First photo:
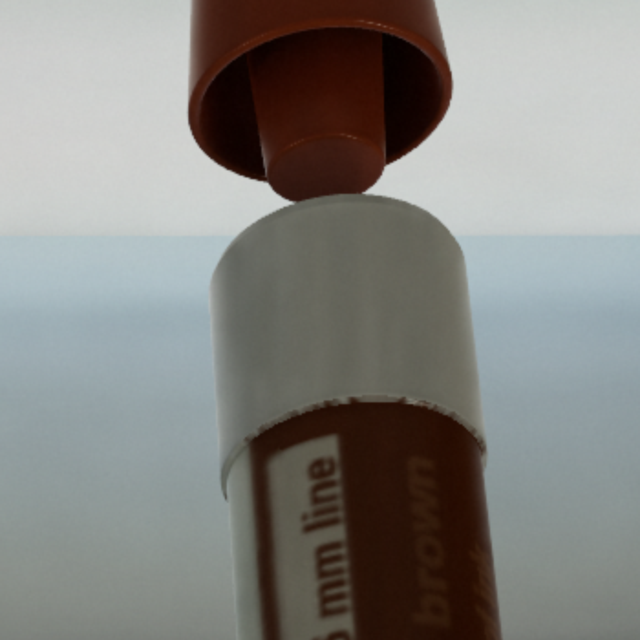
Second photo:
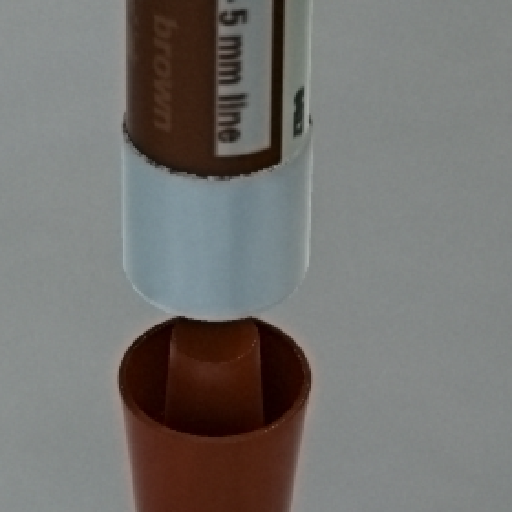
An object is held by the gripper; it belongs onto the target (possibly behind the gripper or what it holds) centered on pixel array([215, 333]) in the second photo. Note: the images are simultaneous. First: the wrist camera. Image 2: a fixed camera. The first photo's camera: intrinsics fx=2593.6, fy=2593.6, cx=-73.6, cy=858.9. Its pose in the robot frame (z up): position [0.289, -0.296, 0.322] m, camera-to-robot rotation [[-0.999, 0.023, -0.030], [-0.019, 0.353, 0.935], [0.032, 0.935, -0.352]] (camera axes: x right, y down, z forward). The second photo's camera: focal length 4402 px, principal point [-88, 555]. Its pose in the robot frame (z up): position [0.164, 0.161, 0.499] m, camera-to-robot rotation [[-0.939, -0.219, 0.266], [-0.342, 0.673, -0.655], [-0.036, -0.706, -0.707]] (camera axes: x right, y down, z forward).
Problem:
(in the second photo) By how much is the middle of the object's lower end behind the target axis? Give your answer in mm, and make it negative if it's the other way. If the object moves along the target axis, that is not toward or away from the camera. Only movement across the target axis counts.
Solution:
+0.1
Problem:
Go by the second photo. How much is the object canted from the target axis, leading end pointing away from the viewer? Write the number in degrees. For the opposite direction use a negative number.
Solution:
-5
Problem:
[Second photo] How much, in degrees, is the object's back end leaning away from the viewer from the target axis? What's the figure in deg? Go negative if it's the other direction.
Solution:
+5
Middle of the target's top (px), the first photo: [326, 172]
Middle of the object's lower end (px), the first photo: [335, 271]
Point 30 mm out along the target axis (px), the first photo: [365, 551]
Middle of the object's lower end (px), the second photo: [215, 268]
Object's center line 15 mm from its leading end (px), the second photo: [217, 139]
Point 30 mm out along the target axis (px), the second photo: [219, 90]
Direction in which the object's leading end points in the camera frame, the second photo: [0.03, 0.76, 0.65]
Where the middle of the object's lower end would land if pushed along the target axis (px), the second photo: [214, 332]
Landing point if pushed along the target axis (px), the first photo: [324, 171]
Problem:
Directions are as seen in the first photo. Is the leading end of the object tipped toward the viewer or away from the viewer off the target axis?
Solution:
Away
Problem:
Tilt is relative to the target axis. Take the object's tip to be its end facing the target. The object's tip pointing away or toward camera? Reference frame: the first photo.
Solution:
away
